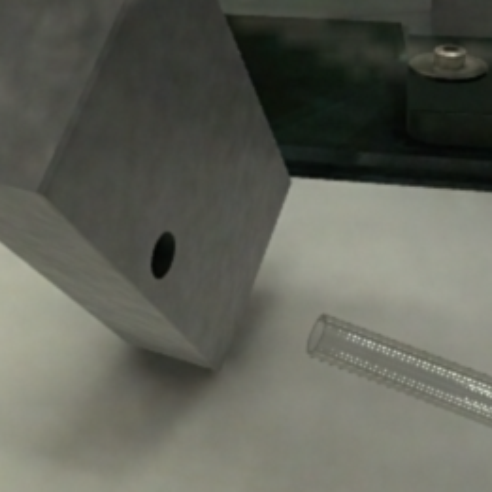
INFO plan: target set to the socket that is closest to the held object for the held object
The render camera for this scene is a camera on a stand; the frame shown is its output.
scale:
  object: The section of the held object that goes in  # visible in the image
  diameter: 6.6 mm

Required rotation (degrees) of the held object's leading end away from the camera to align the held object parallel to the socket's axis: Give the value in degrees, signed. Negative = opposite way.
-2
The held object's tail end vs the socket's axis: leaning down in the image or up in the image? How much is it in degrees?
down, 5 degrees
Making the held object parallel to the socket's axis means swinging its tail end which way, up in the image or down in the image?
up
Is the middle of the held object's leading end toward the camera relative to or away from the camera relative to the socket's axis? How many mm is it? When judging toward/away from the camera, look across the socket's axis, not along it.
toward, 5.8 mm
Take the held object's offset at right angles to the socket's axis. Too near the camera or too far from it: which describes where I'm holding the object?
Too near the camera.
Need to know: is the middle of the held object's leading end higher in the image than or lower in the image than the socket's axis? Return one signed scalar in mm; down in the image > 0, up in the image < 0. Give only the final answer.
+5.7
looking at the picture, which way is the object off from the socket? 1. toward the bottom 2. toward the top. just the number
1
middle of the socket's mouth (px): x=163, y=255
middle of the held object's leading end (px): x=316, y=334
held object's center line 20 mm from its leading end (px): x=448, y=385
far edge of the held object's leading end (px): x=322, y=336
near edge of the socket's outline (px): x=152, y=252
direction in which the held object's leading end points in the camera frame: [-0.86, -0.34, 0.38]
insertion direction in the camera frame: [-0.90, -0.25, 0.35]
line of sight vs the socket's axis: 64 degrees
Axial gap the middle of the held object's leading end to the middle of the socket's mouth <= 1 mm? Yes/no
no
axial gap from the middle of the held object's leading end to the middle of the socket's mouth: 30.2 mm
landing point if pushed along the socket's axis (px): x=138, y=285
